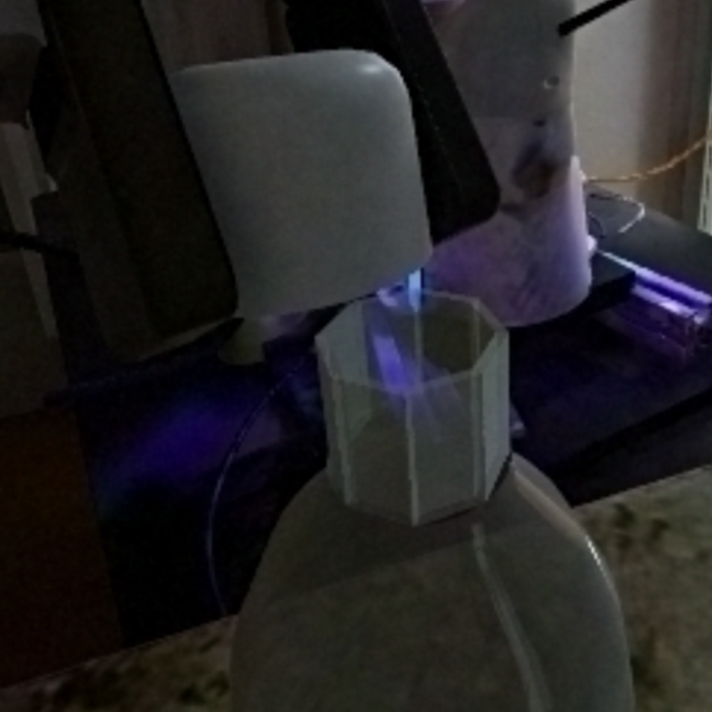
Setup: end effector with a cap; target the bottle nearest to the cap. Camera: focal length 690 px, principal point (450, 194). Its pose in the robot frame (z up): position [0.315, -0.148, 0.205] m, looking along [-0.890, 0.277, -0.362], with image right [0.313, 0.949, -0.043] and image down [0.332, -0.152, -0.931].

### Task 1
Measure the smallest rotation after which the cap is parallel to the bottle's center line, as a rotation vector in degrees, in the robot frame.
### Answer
[-1, 10, 0]
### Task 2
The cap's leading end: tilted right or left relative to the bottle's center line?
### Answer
right
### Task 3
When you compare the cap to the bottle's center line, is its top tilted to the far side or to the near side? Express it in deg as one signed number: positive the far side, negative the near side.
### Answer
10
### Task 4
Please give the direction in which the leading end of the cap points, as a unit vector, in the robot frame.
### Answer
[0.18, 0.02, -0.98]
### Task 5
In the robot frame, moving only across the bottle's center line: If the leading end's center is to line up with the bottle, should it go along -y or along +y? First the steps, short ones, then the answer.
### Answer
Move right ≈ 11.4 mm, along [0.15, 0.99, 0.00]
Move to the far side ≈ 0.5 mm, along [-0.99, 0.15, 0.00]
y: 11.4 × 0.99 + 0.5 × 0.15 = 11.4 mm
Answer: +y
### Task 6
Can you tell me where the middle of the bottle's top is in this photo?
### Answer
(411, 334)
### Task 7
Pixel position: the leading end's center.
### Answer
(305, 269)
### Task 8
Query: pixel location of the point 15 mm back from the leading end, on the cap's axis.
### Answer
(283, 136)
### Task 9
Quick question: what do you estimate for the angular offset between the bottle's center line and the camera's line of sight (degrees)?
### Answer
58
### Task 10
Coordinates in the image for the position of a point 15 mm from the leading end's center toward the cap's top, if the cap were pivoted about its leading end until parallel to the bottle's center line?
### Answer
(288, 140)
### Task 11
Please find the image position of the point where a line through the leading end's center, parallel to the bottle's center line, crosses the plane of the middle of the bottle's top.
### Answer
(316, 349)
